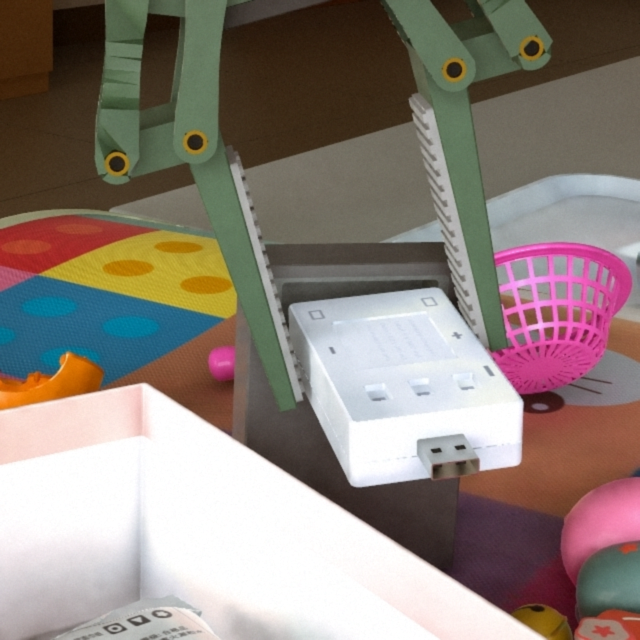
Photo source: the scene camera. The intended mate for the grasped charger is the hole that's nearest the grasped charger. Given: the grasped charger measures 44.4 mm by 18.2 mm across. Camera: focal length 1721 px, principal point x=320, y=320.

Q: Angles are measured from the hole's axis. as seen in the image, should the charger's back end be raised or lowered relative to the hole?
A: it should be raised.
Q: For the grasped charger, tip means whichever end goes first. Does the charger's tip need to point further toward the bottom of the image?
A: Yes
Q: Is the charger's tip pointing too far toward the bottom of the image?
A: No
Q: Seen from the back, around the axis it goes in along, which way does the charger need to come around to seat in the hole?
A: Clockwise
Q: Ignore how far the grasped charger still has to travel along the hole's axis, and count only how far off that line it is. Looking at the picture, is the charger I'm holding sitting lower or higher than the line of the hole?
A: lower
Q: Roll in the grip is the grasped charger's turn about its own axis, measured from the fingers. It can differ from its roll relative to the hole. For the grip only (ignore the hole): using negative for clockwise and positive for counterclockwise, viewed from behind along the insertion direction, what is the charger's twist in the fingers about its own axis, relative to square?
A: -13°
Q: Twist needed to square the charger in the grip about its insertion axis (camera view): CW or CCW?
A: CCW
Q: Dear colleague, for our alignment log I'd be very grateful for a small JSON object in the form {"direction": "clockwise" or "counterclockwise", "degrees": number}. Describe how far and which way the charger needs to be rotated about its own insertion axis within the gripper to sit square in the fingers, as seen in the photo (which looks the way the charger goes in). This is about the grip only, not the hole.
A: {"direction": "counterclockwise", "degrees": 13}
